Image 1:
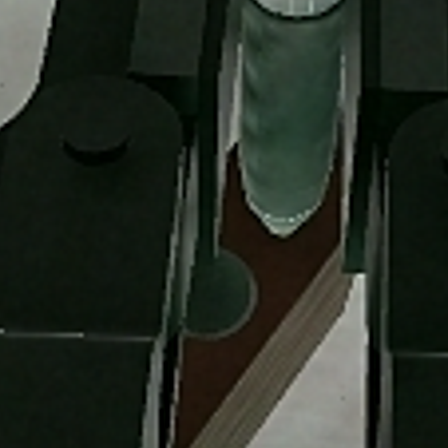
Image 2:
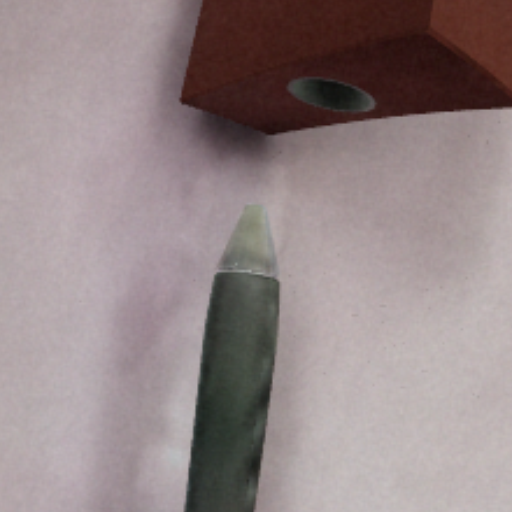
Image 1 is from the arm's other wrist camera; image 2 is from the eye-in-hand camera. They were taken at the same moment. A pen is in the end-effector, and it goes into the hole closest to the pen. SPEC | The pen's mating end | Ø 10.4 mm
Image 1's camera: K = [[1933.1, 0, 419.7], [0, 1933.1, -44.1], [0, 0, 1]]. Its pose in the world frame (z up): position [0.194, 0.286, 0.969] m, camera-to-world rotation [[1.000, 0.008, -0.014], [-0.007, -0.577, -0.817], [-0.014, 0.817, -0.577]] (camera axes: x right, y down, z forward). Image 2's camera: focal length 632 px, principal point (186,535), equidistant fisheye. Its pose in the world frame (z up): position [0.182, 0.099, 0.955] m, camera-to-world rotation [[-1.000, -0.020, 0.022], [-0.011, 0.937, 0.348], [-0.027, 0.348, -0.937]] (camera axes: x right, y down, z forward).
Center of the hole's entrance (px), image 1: (206,291)
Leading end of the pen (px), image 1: (282,224)
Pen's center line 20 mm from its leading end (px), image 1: (286,142)
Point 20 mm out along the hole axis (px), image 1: (220,218)
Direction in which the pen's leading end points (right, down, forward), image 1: [-0.08, 0.56, 0.83]
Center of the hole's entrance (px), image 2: (331,95)
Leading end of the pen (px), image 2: (255,205)
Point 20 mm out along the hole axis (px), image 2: (306,222)
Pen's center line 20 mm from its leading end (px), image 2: (240,343)
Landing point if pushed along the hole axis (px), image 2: (280,84)
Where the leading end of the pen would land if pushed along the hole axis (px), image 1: (265,294)

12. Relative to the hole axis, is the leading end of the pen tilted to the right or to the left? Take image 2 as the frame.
Left

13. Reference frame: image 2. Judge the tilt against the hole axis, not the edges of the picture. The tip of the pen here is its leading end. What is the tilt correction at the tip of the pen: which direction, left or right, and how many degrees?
Right, 5°

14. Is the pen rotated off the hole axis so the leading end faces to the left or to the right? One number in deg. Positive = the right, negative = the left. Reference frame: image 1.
5

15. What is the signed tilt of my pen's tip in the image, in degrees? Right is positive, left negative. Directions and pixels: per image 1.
5°
